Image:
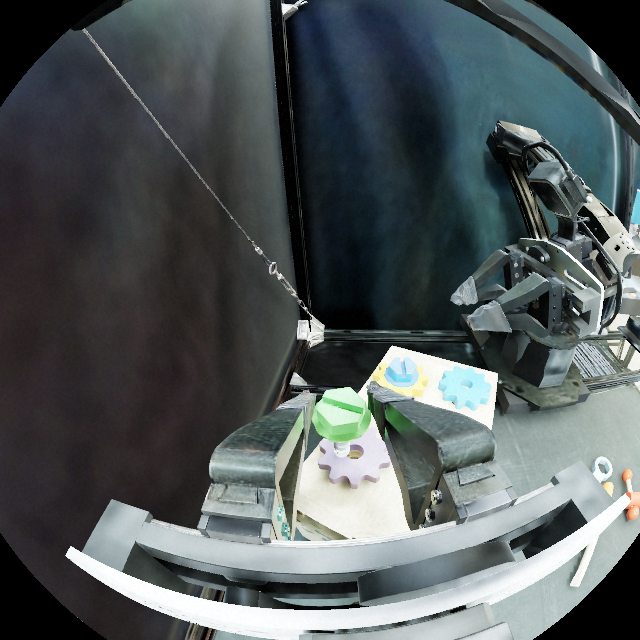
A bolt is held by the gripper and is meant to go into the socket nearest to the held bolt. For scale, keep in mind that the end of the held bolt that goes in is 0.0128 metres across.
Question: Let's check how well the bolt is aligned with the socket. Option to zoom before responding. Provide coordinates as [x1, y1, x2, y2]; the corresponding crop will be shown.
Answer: [300, 390, 400, 490]
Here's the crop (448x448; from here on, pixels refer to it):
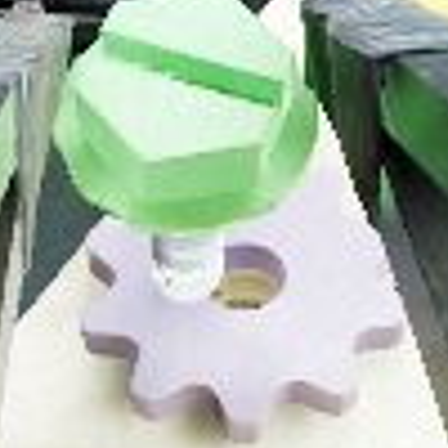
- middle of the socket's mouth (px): (244, 275)
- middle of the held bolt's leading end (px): (187, 273)
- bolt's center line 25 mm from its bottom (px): (187, 203)
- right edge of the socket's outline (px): (286, 274)
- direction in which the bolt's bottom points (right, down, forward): [0.07, 0.79, 0.61]
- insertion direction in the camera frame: [0.08, 0.87, 0.49]
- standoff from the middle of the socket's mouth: 1 mm
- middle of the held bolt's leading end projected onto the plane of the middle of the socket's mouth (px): (188, 277)

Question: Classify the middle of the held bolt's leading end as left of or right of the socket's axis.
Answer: left

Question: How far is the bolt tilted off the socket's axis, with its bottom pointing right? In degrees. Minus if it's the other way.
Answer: -1

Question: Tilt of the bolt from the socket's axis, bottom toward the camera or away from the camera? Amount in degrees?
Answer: away, 8 degrees

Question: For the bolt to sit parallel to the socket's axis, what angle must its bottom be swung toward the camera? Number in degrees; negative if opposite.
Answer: 8
